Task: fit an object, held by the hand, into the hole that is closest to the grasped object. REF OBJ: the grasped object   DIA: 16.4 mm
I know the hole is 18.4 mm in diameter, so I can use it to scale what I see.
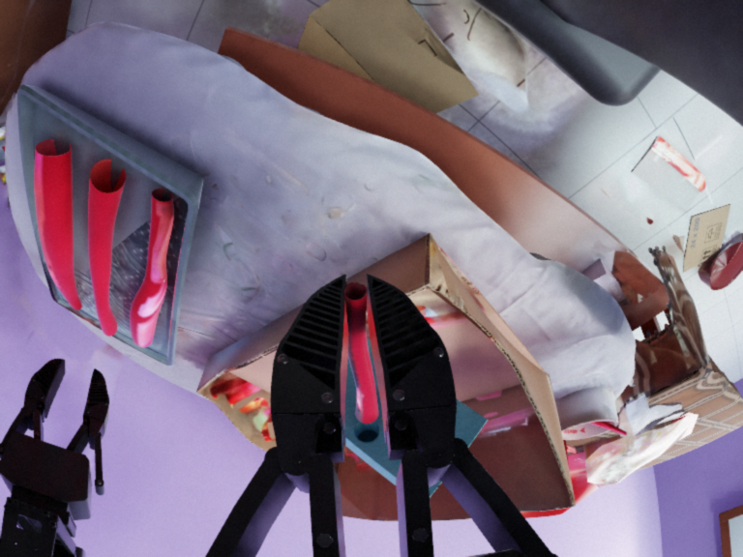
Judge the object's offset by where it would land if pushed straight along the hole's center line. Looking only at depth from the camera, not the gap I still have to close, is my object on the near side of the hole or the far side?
It's on the far side.
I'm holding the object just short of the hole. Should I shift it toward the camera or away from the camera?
I should shift it toward the camera.
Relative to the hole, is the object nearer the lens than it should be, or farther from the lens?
Farther
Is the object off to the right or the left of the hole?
It's off to the right.
